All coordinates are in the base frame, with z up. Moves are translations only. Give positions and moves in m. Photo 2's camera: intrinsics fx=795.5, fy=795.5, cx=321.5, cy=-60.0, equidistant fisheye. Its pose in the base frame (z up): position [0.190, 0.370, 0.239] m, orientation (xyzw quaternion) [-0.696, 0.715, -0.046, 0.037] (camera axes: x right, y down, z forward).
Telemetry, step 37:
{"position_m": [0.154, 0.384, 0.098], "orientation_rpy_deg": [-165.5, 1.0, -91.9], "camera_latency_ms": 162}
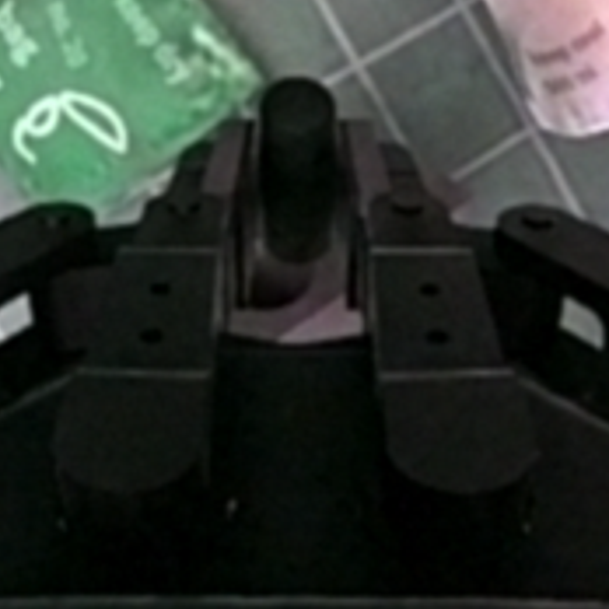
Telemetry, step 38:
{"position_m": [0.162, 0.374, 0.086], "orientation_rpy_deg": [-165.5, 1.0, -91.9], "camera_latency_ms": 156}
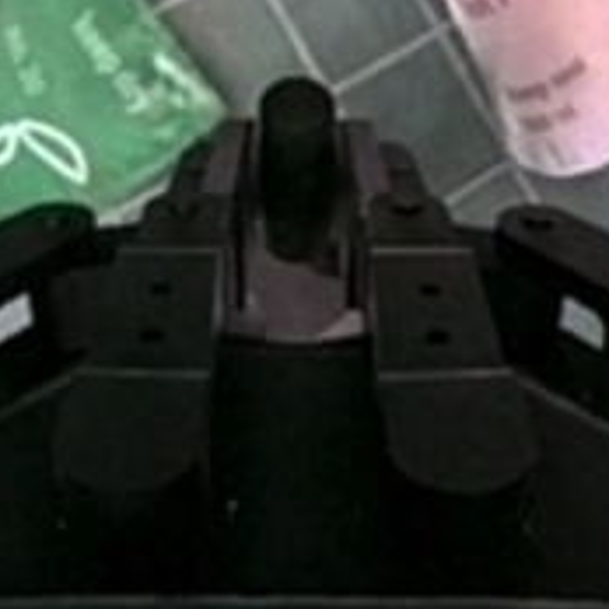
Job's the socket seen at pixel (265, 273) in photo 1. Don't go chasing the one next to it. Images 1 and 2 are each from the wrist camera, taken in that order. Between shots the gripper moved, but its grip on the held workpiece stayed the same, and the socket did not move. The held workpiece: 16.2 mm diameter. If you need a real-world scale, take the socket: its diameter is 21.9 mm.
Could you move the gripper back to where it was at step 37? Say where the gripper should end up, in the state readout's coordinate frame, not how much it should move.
[0.154, 0.384, 0.098]

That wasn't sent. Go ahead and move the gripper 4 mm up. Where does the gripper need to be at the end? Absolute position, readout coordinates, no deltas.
[0.162, 0.374, 0.090]
